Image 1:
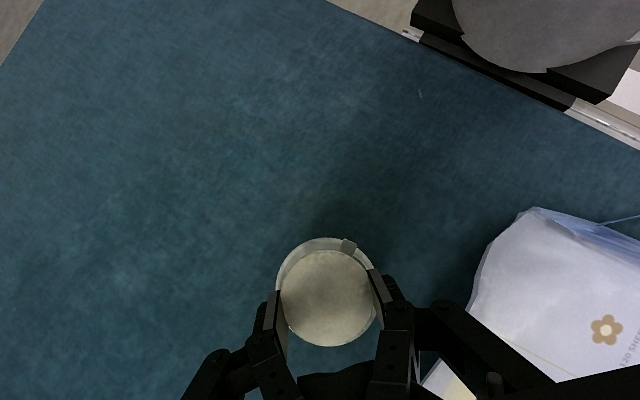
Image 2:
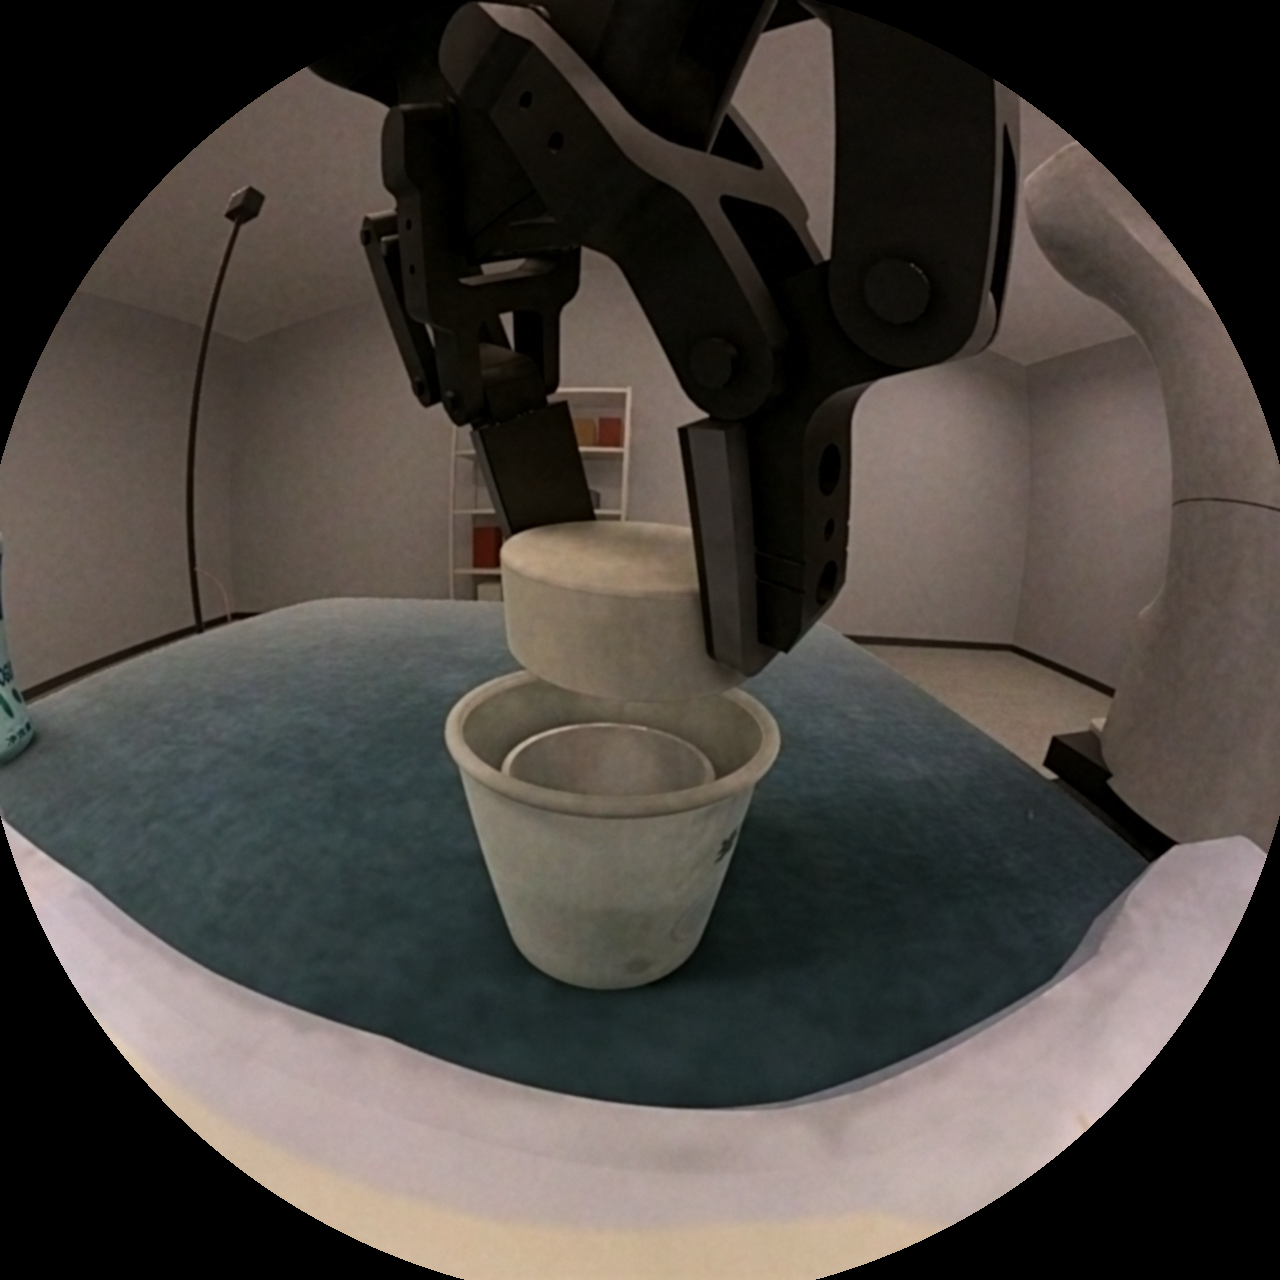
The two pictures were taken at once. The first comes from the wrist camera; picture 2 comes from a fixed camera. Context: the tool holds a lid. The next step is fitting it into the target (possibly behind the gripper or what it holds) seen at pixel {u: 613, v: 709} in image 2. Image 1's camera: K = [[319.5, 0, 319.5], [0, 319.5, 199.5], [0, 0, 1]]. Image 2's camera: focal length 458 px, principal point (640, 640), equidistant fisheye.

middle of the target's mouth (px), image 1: (325, 291)
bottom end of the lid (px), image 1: (326, 290)
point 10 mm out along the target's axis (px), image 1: (323, 293)
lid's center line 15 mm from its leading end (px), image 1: (326, 296)
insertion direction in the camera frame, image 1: [0.17, 0.12, 0.98]
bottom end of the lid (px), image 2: (636, 634)
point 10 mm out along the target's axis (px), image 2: (614, 667)
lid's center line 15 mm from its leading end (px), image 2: (641, 565)
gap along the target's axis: 18 mm
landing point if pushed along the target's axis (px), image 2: (633, 712)
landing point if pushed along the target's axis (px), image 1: (330, 286)

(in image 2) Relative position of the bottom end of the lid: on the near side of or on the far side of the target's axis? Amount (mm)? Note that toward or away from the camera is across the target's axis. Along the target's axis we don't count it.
near side, 1 mm

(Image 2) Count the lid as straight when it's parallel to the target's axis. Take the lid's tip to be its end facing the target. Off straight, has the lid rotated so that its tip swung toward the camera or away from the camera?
Away from the camera

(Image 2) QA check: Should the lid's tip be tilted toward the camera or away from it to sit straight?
The tip should be tilted 10° toward the camera.

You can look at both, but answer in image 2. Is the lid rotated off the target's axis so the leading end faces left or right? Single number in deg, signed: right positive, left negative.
-1

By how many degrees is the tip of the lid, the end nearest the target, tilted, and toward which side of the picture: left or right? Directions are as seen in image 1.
10° to the left

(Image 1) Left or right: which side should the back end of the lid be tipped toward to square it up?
Left
